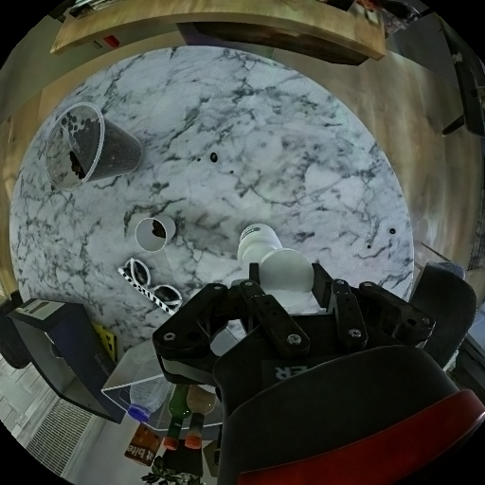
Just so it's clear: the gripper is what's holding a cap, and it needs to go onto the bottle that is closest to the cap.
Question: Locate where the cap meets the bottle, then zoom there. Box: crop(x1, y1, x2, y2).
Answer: crop(200, 210, 310, 320)
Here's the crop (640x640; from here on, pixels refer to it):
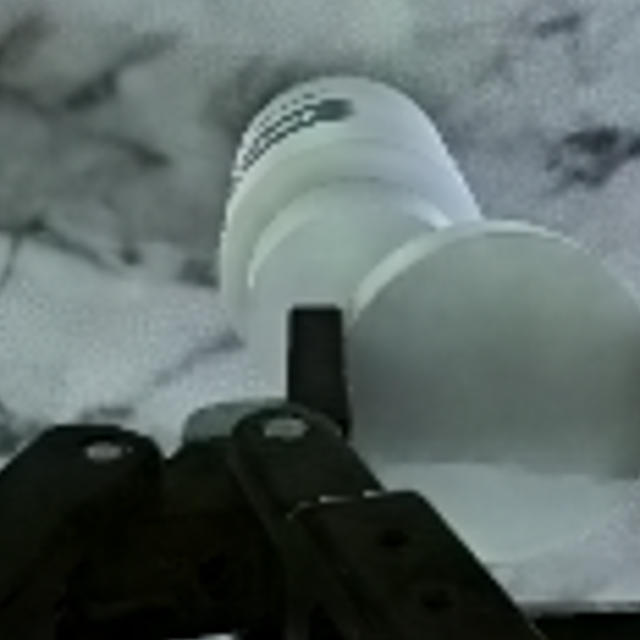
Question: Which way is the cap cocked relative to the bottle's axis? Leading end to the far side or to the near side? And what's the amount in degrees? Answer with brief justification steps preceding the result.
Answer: If it were straight, the cap would be seen about 26° from end-on
It's seen about 17° from end-on
Its rear end leans 26 - 17 = 9° to the near side, so its leading end points to the far side
Final answer: far side, 9°
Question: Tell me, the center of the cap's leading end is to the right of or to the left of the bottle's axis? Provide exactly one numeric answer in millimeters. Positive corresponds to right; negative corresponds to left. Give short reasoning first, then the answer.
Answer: Leading end at (487, 380), bottle at (364, 320)
Gap along the axis ≈ 34.7 mm
Pushed straight on, it lands at (456, 295)
Its miss has a component of 95.1 px right
Scale that way ≈ 5.85 px/mm
Offset = 95.1 / 5.85 = 16.3 mm
Final answer: +16.3
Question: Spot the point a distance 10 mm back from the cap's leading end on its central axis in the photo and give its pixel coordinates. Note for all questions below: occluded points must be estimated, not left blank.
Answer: (499, 398)
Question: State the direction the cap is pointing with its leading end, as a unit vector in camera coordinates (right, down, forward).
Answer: [0.03, -0.09, 1.00]
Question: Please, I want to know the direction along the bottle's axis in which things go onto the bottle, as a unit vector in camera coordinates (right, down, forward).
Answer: [0.03, -0.27, 0.96]
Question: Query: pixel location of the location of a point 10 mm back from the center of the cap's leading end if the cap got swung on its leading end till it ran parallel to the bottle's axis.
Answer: (498, 410)
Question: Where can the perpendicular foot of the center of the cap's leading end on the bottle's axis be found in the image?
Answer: (378, 408)
